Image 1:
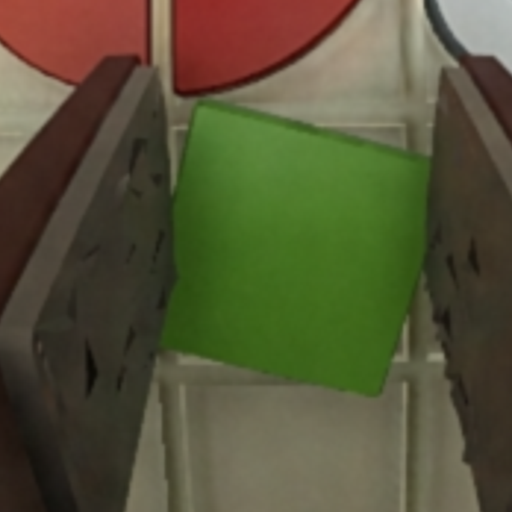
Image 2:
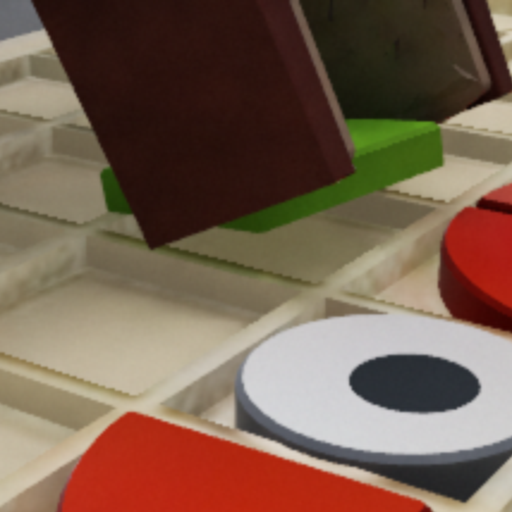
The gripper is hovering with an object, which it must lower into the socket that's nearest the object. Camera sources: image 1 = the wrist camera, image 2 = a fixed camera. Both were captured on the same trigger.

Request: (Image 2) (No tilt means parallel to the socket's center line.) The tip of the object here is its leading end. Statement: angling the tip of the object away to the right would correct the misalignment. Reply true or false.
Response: false
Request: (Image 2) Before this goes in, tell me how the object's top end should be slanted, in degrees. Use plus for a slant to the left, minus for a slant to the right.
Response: -9°
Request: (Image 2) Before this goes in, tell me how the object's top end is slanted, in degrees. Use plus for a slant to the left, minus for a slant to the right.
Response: +9°
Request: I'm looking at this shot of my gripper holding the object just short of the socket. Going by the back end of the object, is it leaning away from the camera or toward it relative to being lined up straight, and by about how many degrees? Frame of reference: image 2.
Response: Away from the camera, 6°
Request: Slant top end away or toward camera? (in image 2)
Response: toward
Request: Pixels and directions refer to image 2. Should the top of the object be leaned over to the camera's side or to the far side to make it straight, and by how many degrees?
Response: To the camera's side, 6 degrees.
